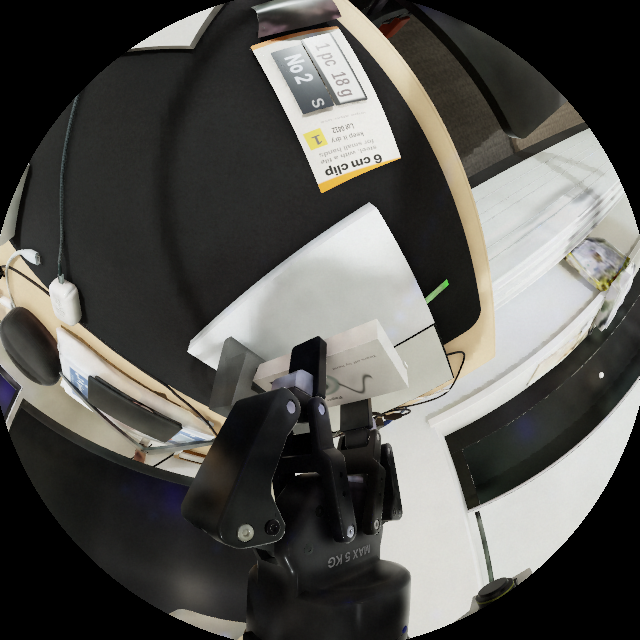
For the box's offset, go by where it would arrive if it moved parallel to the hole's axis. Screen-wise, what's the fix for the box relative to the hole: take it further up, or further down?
Take it further down on the screen.

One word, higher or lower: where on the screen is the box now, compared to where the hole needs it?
higher

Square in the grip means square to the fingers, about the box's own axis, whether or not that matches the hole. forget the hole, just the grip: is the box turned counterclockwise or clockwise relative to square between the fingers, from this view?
clockwise

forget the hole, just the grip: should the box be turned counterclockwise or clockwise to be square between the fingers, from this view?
counterclockwise

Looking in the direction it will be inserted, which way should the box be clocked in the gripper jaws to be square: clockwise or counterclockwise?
Counterclockwise

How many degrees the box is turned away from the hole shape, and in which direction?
7.4° clockwise

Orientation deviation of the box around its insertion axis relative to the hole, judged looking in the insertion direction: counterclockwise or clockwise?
clockwise

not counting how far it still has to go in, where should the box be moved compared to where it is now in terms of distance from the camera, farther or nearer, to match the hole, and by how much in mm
farther, 2.2 mm
